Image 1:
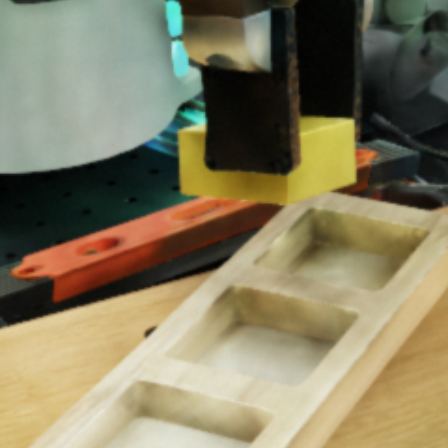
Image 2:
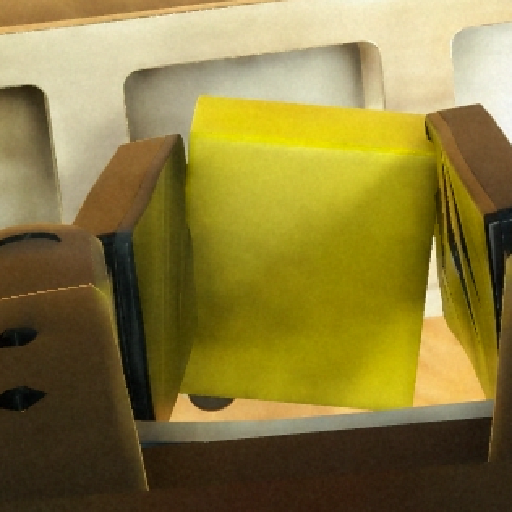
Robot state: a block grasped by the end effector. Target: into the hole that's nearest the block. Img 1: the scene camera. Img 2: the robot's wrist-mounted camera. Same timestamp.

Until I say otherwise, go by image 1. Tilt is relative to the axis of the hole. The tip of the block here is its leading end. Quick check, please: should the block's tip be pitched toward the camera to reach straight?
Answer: No
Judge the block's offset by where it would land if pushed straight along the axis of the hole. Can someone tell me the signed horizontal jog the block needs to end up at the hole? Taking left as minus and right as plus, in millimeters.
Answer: -2.9 mm
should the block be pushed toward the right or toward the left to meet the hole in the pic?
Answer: toward the left
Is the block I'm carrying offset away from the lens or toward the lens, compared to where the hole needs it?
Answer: It's offset away from the lens.
